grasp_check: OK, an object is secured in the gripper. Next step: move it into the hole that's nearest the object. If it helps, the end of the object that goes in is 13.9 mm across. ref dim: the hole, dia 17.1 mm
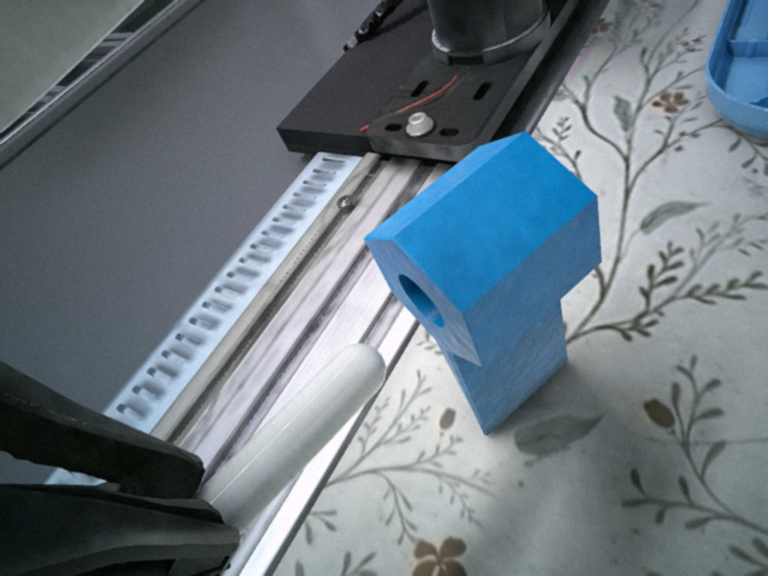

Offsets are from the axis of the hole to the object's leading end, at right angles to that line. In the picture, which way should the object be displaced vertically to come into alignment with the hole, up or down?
Up
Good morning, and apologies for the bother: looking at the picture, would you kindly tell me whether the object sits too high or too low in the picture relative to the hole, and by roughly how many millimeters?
Too low, by 2.6 mm
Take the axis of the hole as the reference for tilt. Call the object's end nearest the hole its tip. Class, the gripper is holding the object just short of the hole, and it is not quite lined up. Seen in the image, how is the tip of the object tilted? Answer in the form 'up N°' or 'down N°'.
up 5°
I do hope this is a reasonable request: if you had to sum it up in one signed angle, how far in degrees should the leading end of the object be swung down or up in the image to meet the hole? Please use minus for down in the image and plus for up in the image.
-5°
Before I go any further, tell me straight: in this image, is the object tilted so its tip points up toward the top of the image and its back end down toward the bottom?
Yes
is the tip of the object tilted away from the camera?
no
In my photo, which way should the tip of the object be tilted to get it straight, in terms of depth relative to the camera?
Away from the camera
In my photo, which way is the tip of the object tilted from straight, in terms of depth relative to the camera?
Toward the camera
